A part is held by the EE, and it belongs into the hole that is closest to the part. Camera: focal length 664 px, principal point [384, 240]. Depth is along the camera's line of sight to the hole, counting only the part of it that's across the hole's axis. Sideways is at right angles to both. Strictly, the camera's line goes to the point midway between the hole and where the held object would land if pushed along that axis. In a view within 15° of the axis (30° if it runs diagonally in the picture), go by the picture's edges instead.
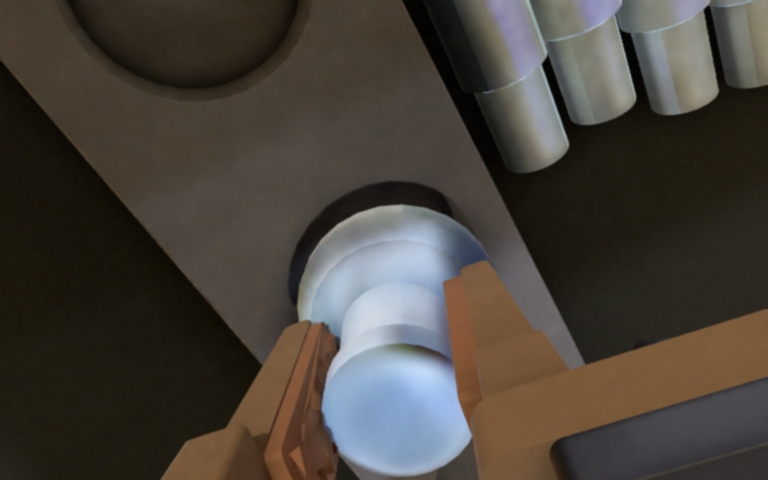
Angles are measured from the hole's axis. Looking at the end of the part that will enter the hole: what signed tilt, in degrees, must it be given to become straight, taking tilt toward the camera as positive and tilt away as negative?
12°

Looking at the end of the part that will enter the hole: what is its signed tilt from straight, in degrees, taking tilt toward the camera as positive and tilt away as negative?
-12°

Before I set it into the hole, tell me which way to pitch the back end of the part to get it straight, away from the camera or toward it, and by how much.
Away from the camera by 12°

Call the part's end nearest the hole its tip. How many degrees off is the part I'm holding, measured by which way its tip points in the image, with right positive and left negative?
14°

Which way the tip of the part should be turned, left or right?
It should be turned to the left.
